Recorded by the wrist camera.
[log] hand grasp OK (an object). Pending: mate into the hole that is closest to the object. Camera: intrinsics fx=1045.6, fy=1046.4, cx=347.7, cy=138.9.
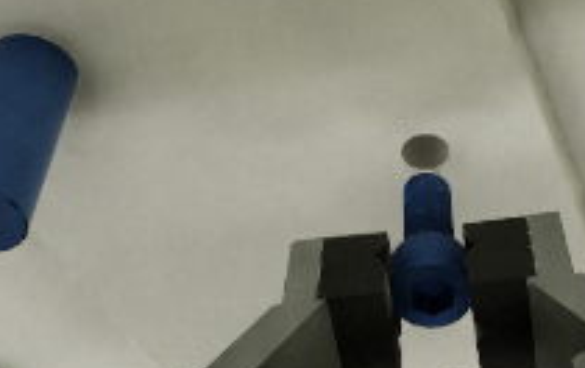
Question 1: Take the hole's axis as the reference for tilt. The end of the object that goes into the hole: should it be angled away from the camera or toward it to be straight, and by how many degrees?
Toward the camera, 12°
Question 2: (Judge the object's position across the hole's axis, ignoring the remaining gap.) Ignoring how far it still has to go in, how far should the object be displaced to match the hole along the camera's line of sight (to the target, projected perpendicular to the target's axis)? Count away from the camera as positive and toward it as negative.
+7.0 mm
